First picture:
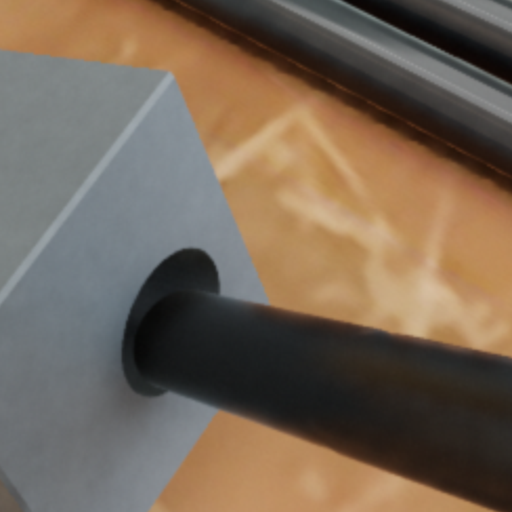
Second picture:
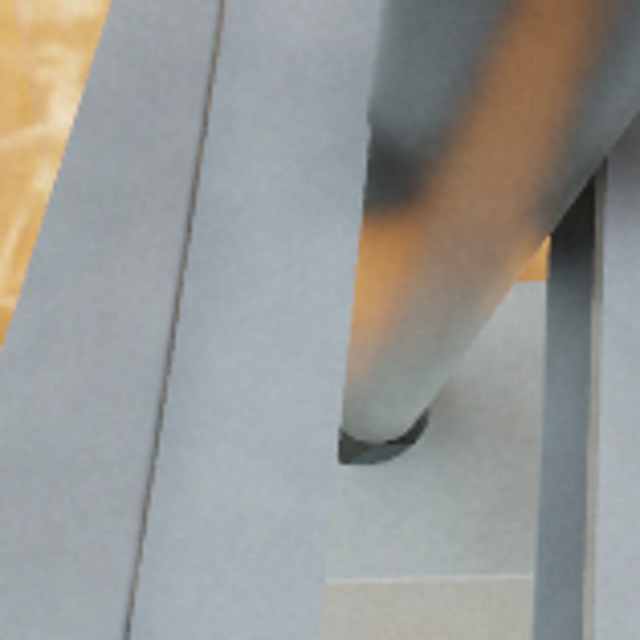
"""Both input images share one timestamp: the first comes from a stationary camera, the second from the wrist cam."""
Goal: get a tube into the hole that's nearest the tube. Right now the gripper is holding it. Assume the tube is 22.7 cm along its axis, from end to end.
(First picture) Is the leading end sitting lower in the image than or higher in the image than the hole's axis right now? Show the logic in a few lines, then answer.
Leading end at x=180, y=339, hole at x=172, y=323
Gap along the axis ≈ 2.2 mm
Pushed straight in, it lands at x=162, y=334
Its miss has a component of 13.3 px down in the image
Scale that way ≈ 9.33 px/mm
Offset = 13.3 / 9.33 = 1.4 mm
Answer: lower
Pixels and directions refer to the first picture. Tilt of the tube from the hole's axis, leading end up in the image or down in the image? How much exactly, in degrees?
down, 1°
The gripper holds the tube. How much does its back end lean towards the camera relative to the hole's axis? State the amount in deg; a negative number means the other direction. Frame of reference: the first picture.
25
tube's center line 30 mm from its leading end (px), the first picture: x=381, y=397
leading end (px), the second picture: x=374, y=402
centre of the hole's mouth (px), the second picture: x=363, y=408
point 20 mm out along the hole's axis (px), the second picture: x=336, y=334
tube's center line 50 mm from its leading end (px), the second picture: x=389, y=364
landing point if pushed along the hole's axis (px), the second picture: x=377, y=410
